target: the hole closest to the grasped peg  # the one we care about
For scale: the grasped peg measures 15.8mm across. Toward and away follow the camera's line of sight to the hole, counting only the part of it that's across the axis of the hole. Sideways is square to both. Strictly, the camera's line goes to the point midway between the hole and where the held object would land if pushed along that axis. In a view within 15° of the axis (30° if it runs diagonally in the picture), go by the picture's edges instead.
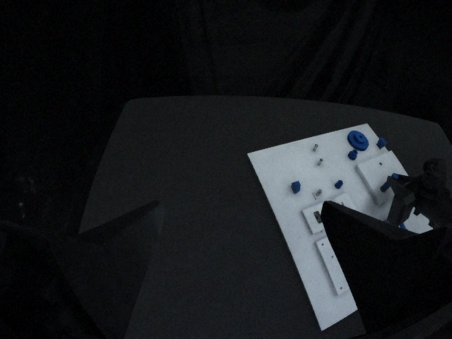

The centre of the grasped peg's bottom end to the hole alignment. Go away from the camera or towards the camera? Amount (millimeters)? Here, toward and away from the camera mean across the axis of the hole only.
Can't tell exactly from this view: probably between 9 mm towards and 6 mm away. I'd look again from closer, or from another side.
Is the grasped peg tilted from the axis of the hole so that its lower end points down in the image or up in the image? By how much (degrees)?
4° down
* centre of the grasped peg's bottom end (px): [384, 188]
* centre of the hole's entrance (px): [383, 189]
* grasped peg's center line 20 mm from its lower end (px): [388, 183]
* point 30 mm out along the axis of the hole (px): [390, 182]
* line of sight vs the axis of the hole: 48°
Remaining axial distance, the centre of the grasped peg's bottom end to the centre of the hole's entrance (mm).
Hard to tell at this size: roughly 0 to 20 mm. A closer look would help.
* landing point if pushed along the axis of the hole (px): [383, 188]
